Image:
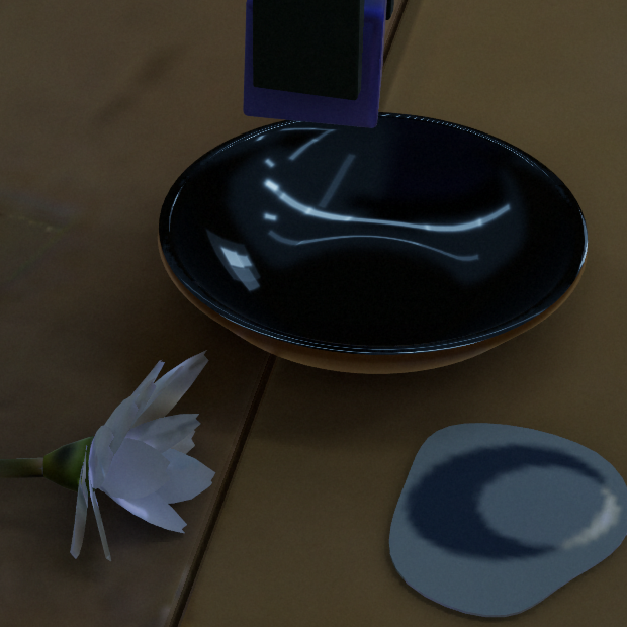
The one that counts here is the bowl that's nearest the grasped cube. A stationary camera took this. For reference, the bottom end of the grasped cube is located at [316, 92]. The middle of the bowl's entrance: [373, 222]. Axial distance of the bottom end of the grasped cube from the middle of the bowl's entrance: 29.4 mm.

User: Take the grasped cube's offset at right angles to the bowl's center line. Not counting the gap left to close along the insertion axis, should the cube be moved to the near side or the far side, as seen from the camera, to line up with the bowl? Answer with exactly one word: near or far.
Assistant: near
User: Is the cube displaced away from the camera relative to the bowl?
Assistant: Yes
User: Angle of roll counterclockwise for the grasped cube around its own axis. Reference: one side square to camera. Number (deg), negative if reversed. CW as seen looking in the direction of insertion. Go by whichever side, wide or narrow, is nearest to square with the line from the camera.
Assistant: -5
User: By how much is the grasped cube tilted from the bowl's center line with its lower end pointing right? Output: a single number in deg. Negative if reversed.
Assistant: 0
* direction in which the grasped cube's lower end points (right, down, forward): [-0.05, 0.82, 0.56]
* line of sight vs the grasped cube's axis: 59°
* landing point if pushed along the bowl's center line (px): [311, 199]
